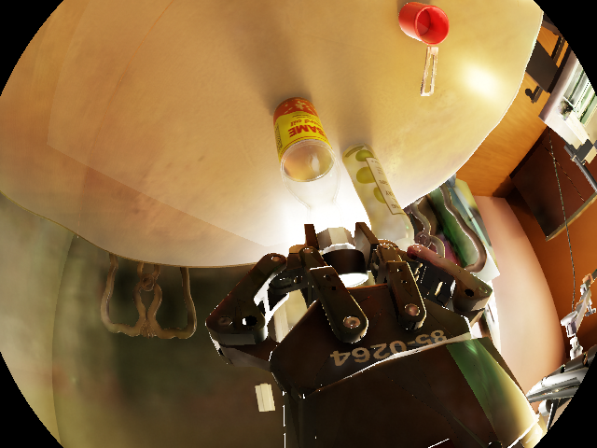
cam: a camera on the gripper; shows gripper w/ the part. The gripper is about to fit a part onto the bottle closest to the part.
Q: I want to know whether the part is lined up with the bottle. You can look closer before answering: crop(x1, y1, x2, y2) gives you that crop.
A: crop(280, 210, 380, 310)
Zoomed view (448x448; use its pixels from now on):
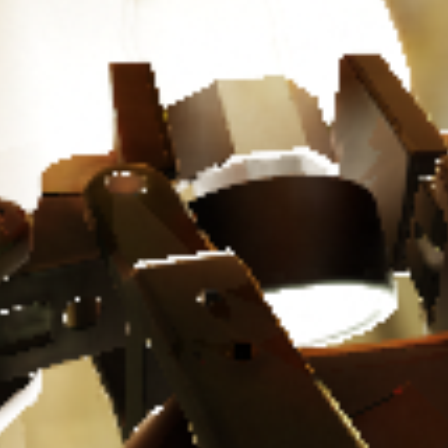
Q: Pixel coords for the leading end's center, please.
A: (265, 222)
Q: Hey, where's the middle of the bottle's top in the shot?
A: (251, 193)
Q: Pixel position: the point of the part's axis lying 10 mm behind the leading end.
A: (275, 282)
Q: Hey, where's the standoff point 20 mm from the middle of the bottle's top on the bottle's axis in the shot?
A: (280, 306)
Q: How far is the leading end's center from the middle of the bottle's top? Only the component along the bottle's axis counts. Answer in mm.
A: 7.9 mm
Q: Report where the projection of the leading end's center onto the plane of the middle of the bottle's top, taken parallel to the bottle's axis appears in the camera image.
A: (253, 177)
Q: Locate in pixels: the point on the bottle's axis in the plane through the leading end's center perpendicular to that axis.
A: (262, 237)
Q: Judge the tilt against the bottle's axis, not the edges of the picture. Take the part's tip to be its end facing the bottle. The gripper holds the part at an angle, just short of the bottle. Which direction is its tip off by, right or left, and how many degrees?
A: Right, 5 degrees
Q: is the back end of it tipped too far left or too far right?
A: left
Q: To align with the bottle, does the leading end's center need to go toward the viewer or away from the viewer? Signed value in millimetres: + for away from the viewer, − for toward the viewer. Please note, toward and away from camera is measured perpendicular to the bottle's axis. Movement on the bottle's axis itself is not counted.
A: 6.0
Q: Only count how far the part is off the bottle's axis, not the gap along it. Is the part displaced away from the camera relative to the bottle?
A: No
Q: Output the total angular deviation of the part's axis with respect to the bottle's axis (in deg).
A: 5
